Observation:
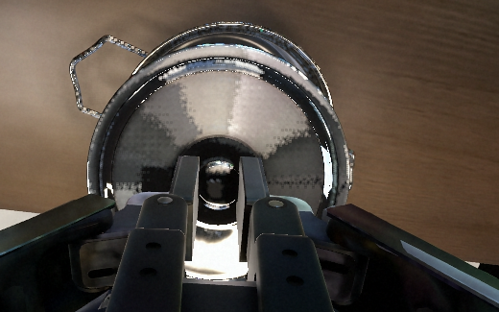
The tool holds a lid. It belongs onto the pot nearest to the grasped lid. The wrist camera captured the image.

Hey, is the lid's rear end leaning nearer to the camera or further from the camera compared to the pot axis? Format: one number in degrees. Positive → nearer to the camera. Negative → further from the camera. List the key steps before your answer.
If it were straight, the lid would be seen about 29° from end-on
It's seen about 10° from end-on
Its rear end leans 29 - 10 = 19° nearer to the camera, so its leading end points further from the camera
=> +19
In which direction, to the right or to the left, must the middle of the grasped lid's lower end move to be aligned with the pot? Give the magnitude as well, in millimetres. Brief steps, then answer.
Leading end at [217, 180], pot at [225, 137]
Gap along the axis ≈ 38.3 mm
Pushed straight on, it lands at [210, 139]
Its miss has a component of 15.4 px to the left
Scale that way ≈ 2.2 px/mm
Offset = 15.4 / 2.2 = 7.0 mm
=> 7.0 mm right
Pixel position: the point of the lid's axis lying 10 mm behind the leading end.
[218, 184]
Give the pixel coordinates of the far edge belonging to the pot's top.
[244, 225]
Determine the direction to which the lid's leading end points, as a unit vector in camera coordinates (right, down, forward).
[0.01, -0.20, 0.98]
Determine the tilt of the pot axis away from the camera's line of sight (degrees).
24
